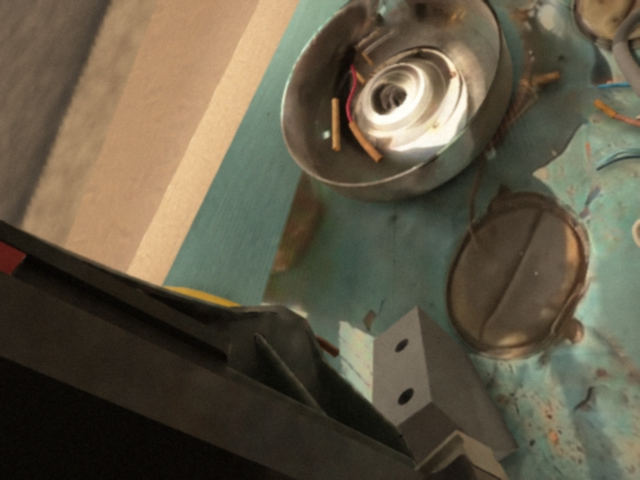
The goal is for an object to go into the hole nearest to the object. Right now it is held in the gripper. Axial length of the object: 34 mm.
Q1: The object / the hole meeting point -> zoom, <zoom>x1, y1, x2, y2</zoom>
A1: <zoom>310, 310, 450, 450</zoom>
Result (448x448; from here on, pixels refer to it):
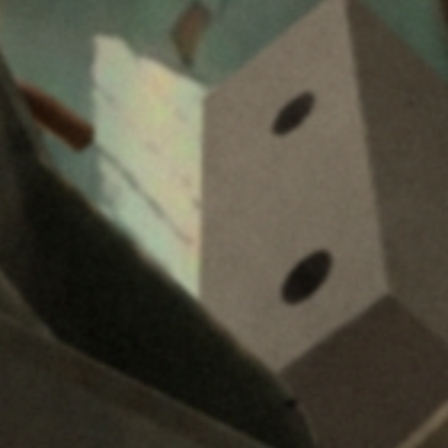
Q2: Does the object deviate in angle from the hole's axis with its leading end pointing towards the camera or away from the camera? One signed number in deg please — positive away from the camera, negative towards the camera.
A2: 14
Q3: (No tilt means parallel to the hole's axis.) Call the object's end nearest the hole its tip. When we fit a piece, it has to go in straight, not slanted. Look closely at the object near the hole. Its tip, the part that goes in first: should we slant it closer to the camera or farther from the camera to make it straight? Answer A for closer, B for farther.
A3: A
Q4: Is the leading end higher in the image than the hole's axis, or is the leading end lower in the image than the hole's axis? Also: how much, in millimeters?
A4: 5 mm lower
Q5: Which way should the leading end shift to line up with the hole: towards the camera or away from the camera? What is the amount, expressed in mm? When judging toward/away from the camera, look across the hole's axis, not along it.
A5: 6 mm towards
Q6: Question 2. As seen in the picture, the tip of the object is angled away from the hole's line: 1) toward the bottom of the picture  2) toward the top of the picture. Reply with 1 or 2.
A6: 2
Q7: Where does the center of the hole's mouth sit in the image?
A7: x=306, y=277
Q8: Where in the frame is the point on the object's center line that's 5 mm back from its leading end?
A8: x=51, y=119
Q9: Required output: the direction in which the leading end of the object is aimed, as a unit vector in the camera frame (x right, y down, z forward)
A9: [0.75, 0.51, 0.42]
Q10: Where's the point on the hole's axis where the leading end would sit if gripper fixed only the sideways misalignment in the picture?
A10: x=126, y=116
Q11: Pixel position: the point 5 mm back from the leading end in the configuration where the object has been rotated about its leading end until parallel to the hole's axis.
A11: x=52, y=110
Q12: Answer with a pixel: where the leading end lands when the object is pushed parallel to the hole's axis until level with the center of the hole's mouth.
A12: x=261, y=293
